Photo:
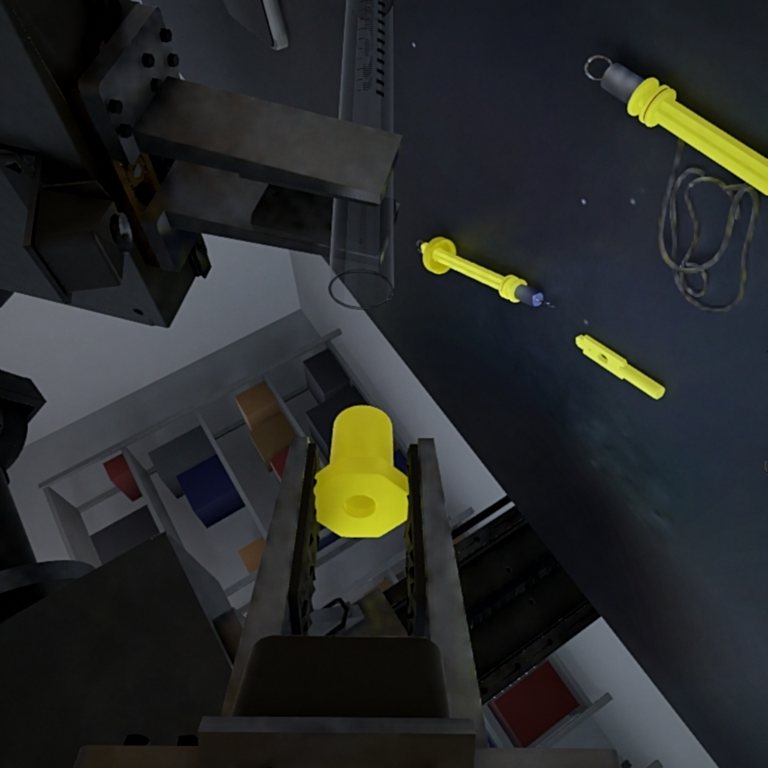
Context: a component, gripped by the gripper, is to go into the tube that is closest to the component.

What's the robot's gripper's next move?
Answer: Tilt the component's back end 24° farther from the camera, pivoting on its leading end. Shift the component 2 mm left and 10 mm closer to the camera. Then push it straight in.
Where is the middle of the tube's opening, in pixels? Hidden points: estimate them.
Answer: (360, 291)
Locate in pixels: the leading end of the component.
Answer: (363, 427)
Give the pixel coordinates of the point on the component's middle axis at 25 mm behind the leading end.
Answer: (360, 495)
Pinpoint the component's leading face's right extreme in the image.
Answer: (392, 427)
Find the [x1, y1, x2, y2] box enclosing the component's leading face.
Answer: [333, 404, 392, 448]
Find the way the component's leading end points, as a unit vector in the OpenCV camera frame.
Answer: [0.00, -0.62, 0.79]
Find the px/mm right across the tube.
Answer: 3.5
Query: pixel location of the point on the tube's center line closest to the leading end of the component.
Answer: (357, 410)
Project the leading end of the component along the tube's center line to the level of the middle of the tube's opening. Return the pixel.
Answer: (365, 311)
